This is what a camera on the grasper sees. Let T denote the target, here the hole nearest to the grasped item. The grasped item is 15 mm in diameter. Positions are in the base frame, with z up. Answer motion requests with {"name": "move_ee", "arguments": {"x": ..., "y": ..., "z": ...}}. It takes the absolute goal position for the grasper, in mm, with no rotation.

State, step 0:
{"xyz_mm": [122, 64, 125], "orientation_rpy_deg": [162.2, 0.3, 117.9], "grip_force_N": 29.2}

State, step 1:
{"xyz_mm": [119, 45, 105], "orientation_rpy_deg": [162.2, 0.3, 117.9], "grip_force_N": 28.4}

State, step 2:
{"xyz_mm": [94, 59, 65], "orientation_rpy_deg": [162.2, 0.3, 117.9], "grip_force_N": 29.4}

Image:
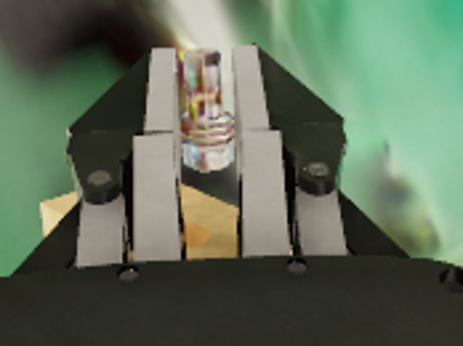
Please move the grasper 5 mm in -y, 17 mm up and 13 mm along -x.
{"name": "move_ee", "arguments": {"x": 81, "y": 54, "z": 82}}
